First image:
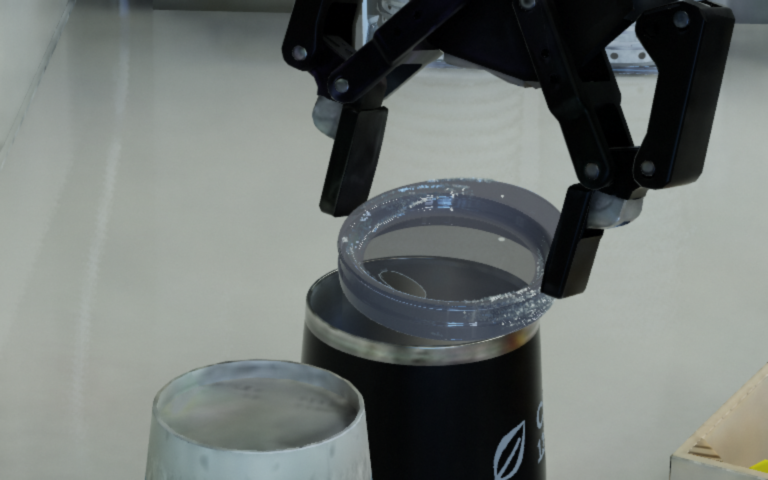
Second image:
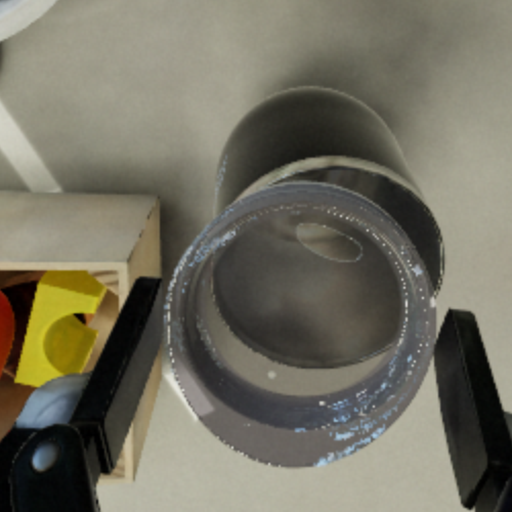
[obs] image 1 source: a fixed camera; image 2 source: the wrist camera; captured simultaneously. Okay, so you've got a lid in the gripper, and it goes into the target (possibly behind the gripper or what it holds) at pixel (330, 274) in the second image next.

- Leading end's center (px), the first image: [449, 281]
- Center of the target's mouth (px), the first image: [422, 299]
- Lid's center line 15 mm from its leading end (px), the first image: [452, 243]
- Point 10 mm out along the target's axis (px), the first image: [423, 272]
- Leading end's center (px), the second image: [302, 294]
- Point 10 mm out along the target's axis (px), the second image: [334, 295]
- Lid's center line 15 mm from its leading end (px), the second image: [301, 323]
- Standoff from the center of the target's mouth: 0.0085 m
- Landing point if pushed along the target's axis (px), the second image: [300, 276]
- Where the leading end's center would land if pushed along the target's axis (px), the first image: [448, 305]
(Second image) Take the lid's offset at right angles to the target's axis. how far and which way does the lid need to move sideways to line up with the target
9.6 mm right
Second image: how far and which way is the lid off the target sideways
9.6 mm left
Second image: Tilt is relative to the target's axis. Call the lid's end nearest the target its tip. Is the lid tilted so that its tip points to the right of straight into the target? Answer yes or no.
yes
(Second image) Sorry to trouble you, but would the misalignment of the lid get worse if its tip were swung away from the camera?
Yes
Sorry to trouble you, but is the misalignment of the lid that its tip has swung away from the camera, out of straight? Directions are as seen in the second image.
Yes
